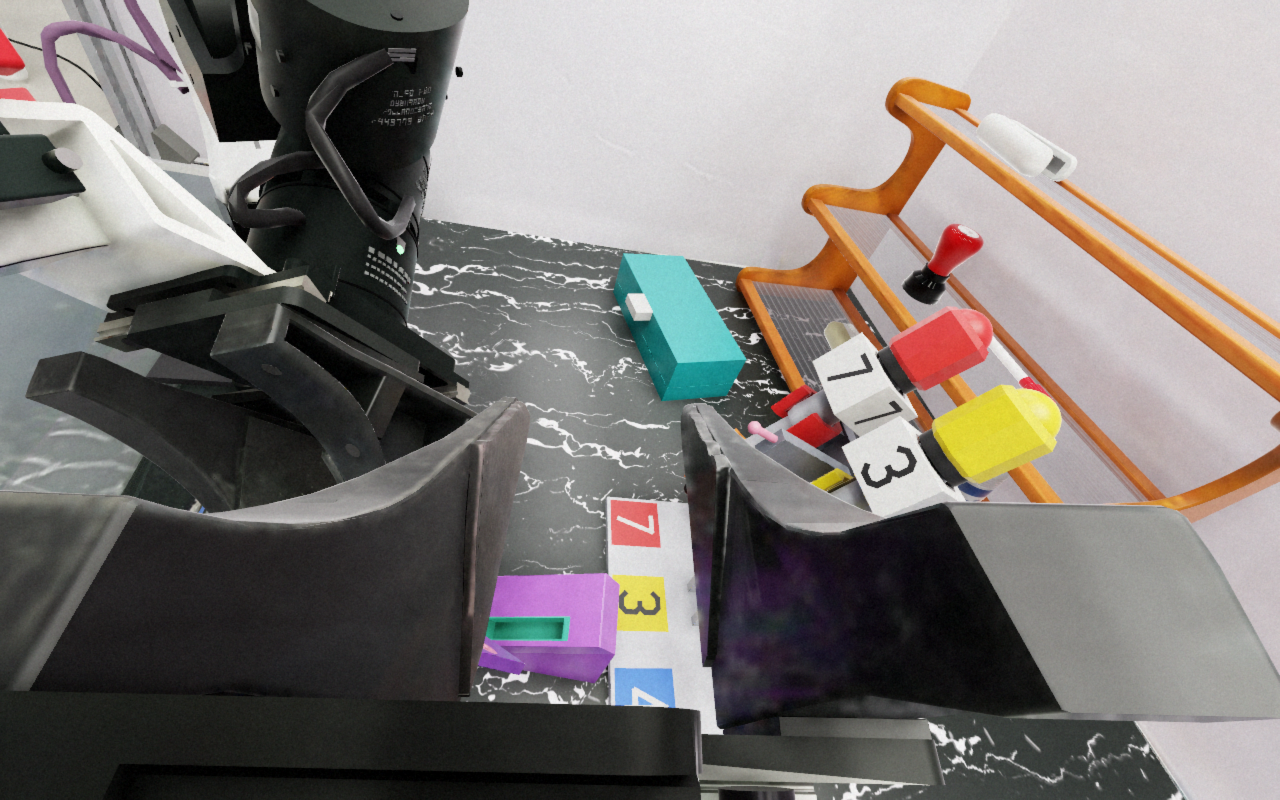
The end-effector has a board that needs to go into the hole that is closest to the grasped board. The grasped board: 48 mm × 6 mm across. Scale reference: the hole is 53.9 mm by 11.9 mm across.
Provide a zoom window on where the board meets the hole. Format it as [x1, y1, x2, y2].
[410, 560, 580, 730]
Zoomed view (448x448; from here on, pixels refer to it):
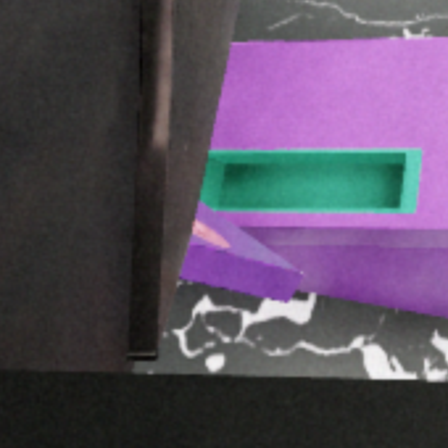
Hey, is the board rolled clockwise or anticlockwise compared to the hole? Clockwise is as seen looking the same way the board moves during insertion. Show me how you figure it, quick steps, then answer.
Across its leading end, its midline runs from (202, 242) to (219, 214)
Matched to the hole, that would run from (208, 244) to (214, 212)
So it's rolled about 27° clockwise
So: clockwise
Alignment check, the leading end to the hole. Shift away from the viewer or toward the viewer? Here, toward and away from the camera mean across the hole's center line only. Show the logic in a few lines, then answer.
Leading end at (211, 228), hole at (296, 180)
Gap along the axis ≈ 35.0 mm
Pushed straight in, it lands at (287, 251)
Its miss has a component of 17.3 px toward the viewer
Scale that way ≈ 3.83 px/mm
Offset = 17.3 / 3.83 = 4.5 mm
So: away
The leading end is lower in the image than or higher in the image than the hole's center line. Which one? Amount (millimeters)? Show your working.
Leading end at (211, 228), hole at (296, 180)
Gap along the axis ≈ 35.0 mm
Pushed straight in, it lands at (287, 251)
Its miss has a component of 70.2 px toward the bottom of the picture
Scale that way ≈ 4.9 px/mm
Offset = 70.2 / 4.9 = 14.3 mm
So: 14.3 mm lower
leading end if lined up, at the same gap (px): (223, 150)
